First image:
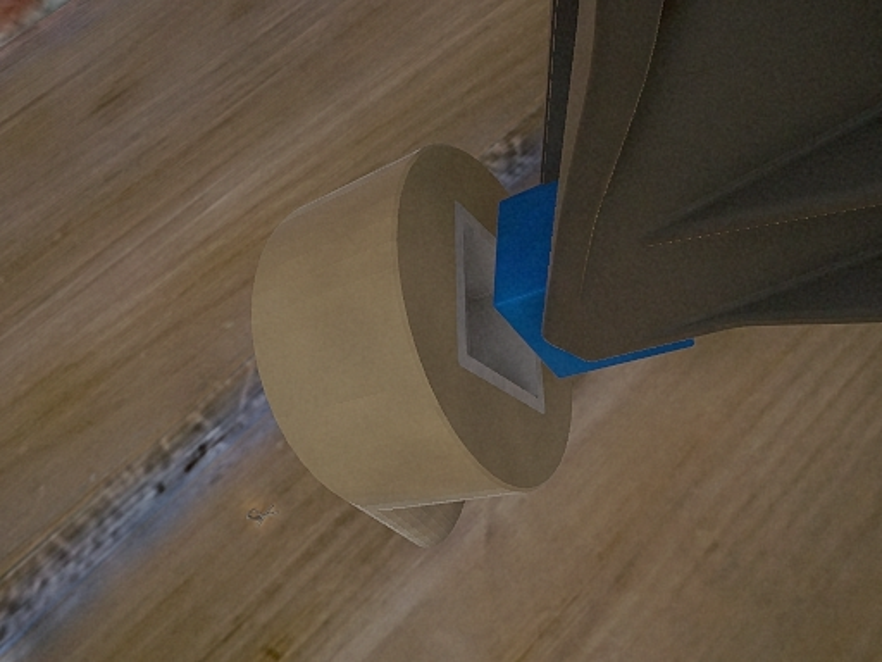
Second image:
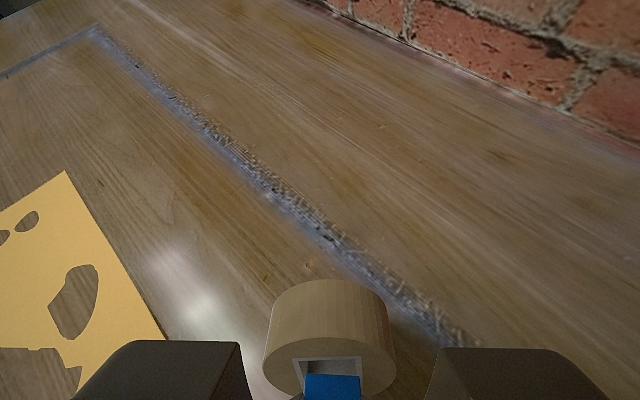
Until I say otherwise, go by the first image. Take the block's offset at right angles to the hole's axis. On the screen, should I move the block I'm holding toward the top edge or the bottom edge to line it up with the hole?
bottom
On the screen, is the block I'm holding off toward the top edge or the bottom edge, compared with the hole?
top
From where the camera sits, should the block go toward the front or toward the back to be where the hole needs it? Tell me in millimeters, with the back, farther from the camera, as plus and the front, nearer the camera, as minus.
+2.7 mm
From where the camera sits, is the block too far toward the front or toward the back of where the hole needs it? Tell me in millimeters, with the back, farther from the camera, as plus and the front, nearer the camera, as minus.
-2.7 mm
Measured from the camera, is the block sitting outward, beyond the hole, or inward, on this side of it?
Inward
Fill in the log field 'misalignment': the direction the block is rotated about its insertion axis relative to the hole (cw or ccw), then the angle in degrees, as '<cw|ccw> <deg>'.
cw 11.6
